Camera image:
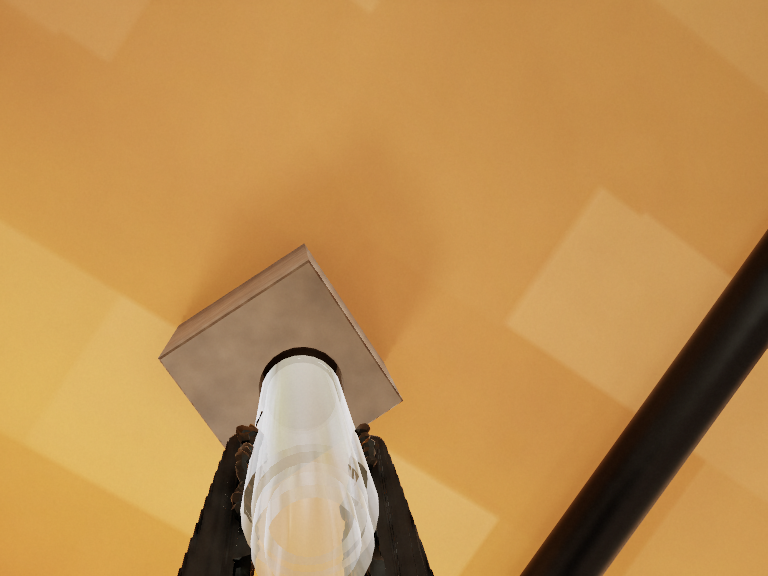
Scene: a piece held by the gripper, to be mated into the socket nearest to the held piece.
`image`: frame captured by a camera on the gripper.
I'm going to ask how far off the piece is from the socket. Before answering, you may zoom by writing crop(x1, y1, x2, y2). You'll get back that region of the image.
crop(120, 186, 510, 576)
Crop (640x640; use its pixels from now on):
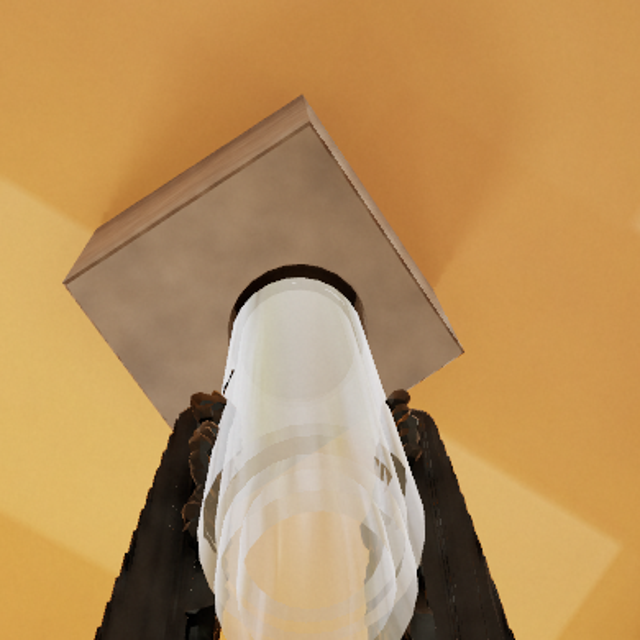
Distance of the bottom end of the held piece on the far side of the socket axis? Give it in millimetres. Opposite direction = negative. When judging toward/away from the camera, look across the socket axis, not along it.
-6
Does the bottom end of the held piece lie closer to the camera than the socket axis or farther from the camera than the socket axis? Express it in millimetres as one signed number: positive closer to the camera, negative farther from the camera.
6
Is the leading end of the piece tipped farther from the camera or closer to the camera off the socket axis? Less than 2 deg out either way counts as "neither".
farther
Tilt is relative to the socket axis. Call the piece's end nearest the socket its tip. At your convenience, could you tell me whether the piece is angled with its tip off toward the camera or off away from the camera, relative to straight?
Away
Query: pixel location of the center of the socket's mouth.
(298, 332)
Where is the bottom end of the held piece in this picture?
(297, 341)
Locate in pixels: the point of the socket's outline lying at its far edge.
(304, 398)
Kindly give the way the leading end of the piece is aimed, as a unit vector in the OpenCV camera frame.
[-0.13, -0.07, 0.99]
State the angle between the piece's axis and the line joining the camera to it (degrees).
12 deg
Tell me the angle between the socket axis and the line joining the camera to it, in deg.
17 deg
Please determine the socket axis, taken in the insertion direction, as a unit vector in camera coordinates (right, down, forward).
[-0.13, -0.16, 0.98]
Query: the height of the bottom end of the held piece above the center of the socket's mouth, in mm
25 mm
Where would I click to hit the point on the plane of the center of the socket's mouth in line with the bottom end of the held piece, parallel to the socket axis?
(293, 291)
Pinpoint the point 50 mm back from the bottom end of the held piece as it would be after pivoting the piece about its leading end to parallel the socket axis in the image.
(311, 508)
